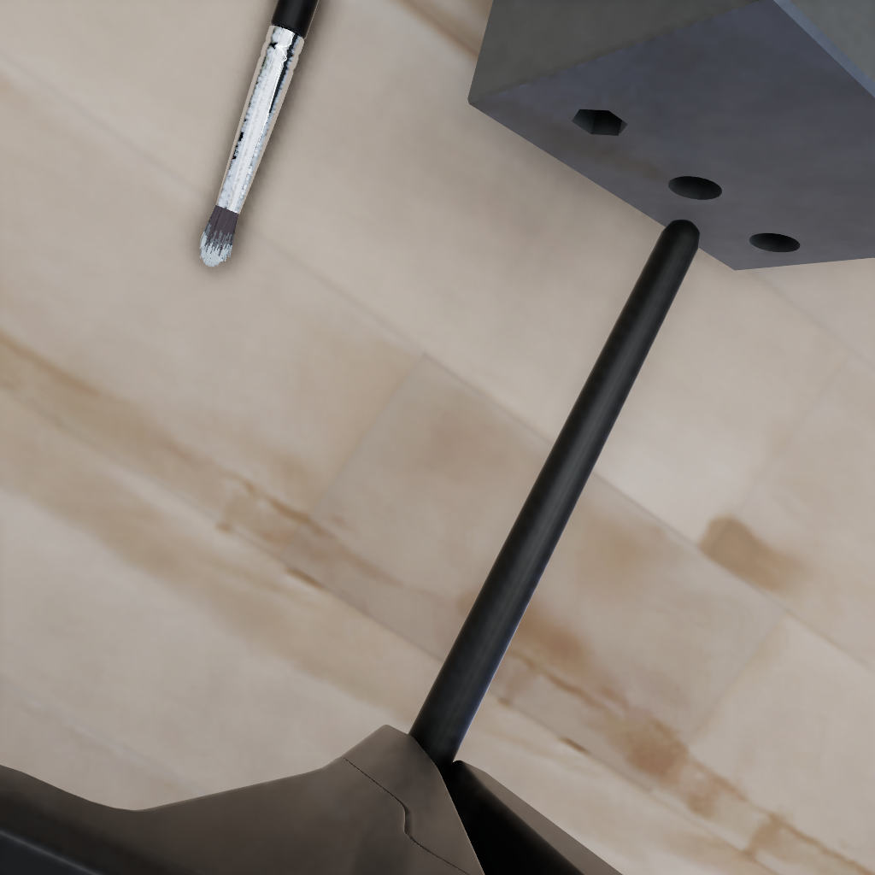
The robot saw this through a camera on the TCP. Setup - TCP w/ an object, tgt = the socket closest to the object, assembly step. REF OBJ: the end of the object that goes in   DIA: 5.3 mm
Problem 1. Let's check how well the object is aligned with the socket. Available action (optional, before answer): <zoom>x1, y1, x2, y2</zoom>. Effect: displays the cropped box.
<zoom>445, 90, 875, 520</zoom>
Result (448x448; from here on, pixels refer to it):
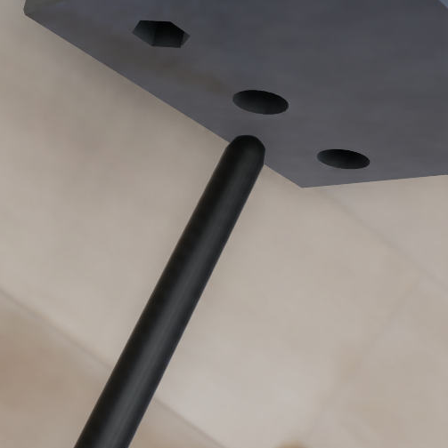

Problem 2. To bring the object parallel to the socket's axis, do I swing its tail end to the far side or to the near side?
far side

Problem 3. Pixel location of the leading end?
(252, 139)

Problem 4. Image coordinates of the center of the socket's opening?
(260, 102)

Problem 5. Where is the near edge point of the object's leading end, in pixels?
(254, 131)

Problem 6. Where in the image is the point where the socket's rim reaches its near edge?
(262, 90)

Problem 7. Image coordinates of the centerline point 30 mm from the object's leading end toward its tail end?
(142, 364)

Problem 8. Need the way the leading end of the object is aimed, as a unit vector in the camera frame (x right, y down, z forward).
[0.45, -0.89, 0.10]

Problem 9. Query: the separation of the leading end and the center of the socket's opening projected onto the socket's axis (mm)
4.6 mm

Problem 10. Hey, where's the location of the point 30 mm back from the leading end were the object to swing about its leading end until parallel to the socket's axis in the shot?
(196, 384)

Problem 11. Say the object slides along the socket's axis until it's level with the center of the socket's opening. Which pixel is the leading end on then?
(261, 102)
